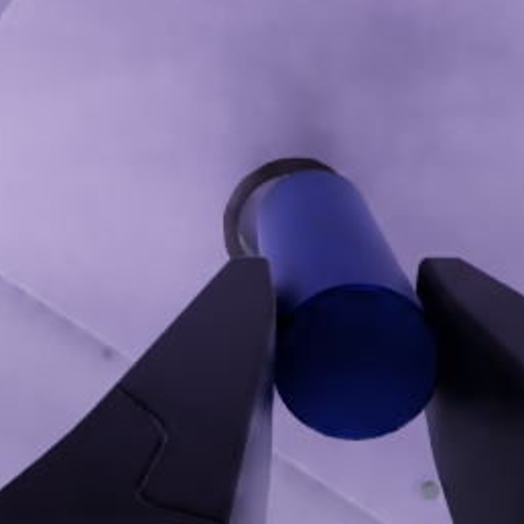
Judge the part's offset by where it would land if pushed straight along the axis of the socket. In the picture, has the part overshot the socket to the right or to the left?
It has overshot to the right.

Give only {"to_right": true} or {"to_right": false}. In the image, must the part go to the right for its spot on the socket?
{"to_right": false}

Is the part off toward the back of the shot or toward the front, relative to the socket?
Toward the front

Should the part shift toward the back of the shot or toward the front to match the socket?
Toward the back
